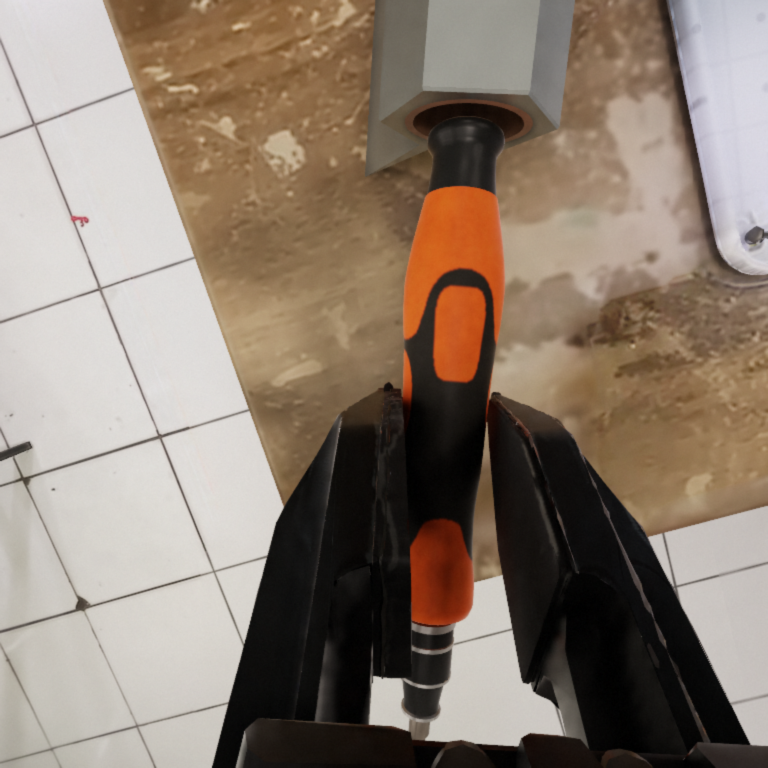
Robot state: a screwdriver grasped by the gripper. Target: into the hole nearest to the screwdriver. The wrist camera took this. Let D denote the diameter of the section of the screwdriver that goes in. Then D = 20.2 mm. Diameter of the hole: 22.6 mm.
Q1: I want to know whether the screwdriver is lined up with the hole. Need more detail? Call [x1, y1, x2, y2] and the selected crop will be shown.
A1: [210, 60, 650, 500]
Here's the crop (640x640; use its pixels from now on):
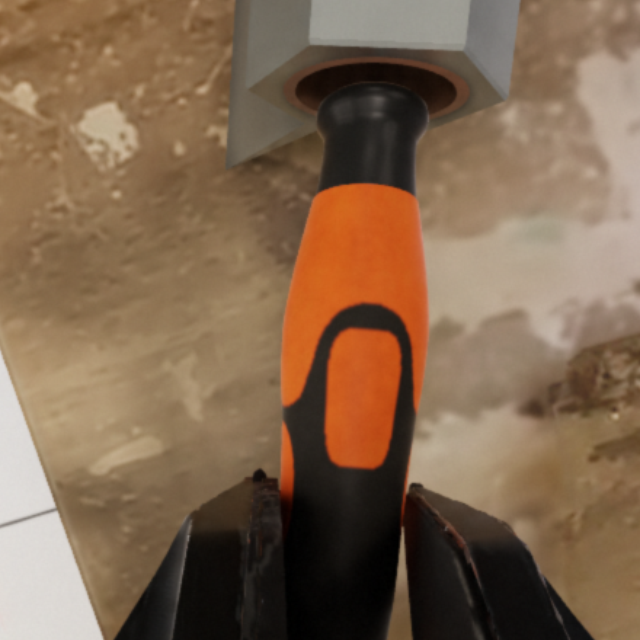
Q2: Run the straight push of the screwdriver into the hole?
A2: Not yet. Swing the screwdriver's tail end 9° to the far side, pivoting on its leading end. Then slide it straight in.
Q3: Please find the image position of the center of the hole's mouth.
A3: (374, 95)
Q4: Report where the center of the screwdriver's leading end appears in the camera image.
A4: (372, 103)
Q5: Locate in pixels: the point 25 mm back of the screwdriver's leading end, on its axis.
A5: (359, 280)
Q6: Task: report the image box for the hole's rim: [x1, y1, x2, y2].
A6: [295, 62, 456, 121]
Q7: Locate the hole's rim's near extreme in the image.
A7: (377, 62)
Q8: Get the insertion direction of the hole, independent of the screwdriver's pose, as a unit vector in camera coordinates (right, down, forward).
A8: [0.07, -0.98, -0.17]
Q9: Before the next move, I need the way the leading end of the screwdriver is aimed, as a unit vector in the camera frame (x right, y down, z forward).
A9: [0.08, -1.00, -0.01]
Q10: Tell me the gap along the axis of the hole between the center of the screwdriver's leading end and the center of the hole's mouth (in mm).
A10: 1.4
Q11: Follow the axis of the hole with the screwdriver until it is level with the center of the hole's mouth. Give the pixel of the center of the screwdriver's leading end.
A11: (373, 93)
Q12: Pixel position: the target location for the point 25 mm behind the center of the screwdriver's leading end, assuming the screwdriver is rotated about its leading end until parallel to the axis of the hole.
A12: (356, 285)
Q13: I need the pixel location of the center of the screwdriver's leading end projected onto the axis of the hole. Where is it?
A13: (373, 105)
